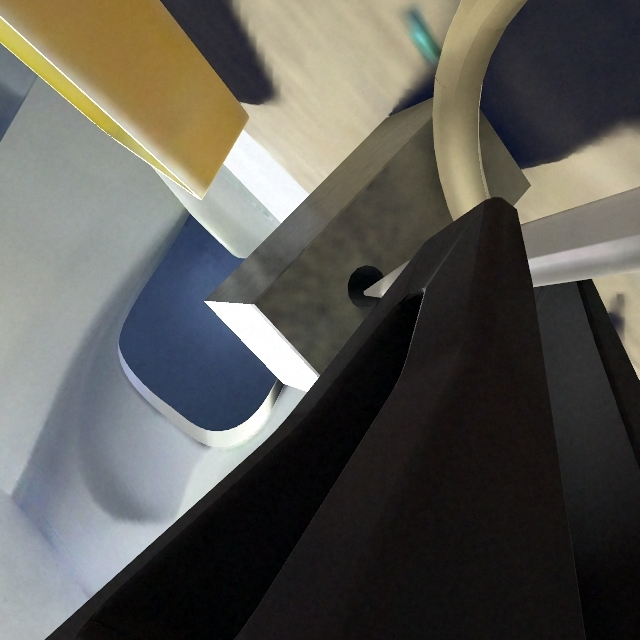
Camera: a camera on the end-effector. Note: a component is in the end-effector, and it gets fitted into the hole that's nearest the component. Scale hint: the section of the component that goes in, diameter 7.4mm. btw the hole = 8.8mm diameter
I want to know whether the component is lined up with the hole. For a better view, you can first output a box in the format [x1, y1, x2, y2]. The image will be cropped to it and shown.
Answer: [290, 230, 400, 340]
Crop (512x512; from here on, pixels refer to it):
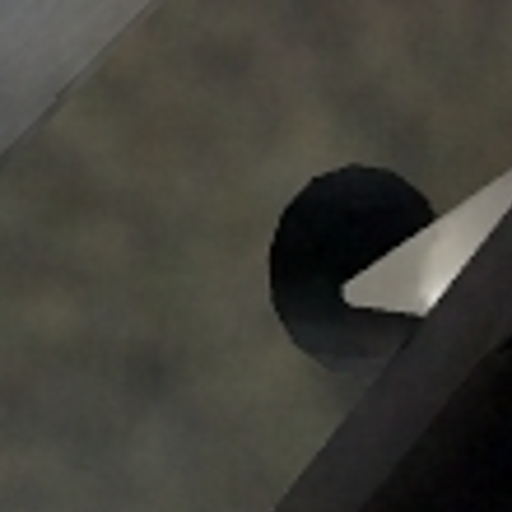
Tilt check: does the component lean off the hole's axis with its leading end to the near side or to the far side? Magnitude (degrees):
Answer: far side, 5°
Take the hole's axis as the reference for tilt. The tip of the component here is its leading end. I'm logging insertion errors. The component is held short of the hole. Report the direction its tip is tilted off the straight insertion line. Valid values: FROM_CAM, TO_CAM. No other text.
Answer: FROM_CAM
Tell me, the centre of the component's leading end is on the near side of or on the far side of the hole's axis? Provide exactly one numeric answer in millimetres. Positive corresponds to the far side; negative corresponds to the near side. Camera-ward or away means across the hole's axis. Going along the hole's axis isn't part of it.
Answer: -2.0
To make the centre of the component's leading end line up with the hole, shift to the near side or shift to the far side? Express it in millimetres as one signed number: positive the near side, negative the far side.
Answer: -2.0
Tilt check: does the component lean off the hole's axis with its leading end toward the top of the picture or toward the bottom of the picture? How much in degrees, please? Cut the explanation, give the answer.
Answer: down, 6°
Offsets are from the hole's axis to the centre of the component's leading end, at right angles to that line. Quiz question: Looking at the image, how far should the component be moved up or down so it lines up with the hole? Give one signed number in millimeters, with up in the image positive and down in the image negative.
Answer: +0.9 mm
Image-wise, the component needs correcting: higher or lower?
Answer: Higher
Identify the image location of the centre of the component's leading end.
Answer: [354, 292]
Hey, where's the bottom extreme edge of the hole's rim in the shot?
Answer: [359, 376]
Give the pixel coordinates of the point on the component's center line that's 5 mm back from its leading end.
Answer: [409, 279]
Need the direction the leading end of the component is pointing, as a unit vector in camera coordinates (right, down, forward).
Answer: [-0.36, 0.06, 0.93]
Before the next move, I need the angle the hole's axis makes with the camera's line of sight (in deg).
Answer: 30°
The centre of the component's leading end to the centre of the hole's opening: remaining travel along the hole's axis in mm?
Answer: 2.9 mm
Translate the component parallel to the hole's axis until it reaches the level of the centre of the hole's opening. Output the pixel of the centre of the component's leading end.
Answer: [318, 292]
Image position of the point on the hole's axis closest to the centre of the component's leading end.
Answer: [396, 270]
